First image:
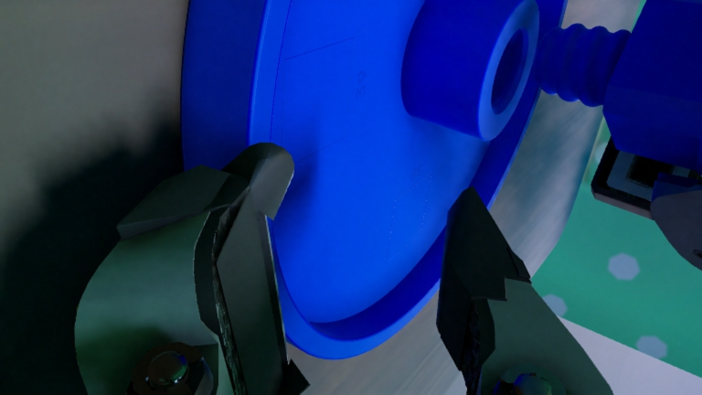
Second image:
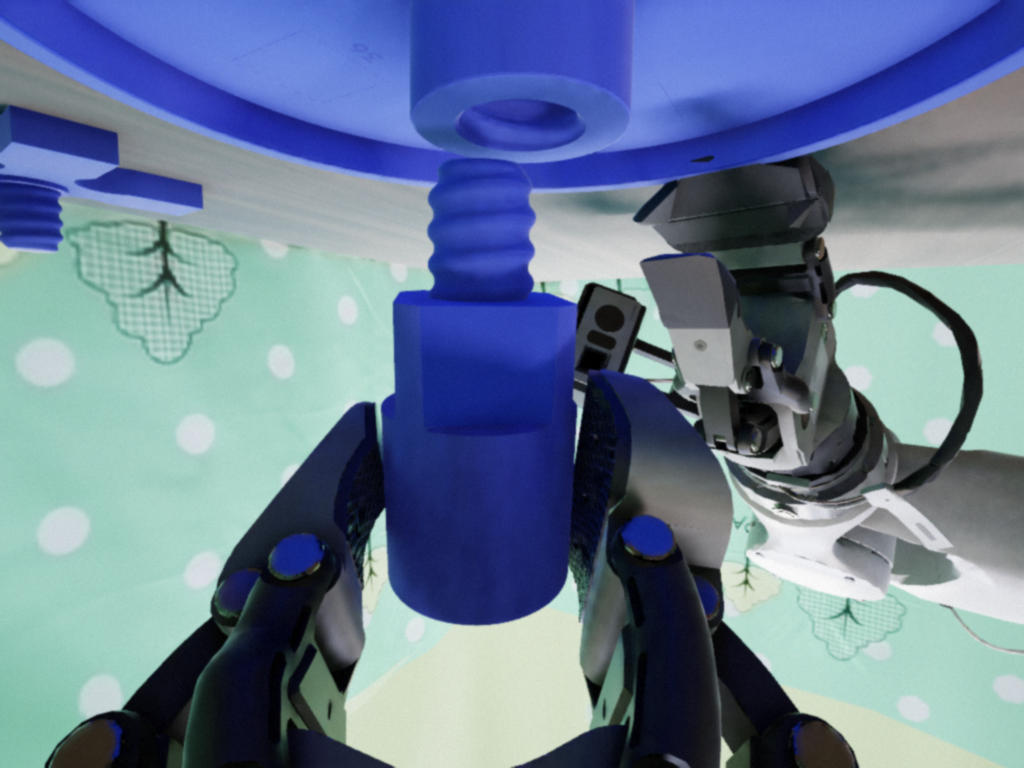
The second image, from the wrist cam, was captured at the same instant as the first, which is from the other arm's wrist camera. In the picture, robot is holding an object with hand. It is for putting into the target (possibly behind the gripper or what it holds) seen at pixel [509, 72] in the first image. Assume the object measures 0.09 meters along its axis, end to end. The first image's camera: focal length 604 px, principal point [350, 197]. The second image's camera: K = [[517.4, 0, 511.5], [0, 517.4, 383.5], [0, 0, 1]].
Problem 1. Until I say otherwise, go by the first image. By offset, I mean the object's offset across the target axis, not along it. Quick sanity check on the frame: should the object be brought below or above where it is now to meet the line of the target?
Below

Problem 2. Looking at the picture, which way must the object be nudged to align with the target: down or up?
Down

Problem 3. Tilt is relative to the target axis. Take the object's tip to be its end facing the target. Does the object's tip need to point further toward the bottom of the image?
No

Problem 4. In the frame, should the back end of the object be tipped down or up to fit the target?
down

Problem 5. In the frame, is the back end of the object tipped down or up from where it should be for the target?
up

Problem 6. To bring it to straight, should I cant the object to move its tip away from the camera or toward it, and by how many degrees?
Tip toward the camera, 9°

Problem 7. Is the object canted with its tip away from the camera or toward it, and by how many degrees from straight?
Tip away from the camera, 9°

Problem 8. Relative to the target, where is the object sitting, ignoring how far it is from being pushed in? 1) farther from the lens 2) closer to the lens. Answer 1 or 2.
1
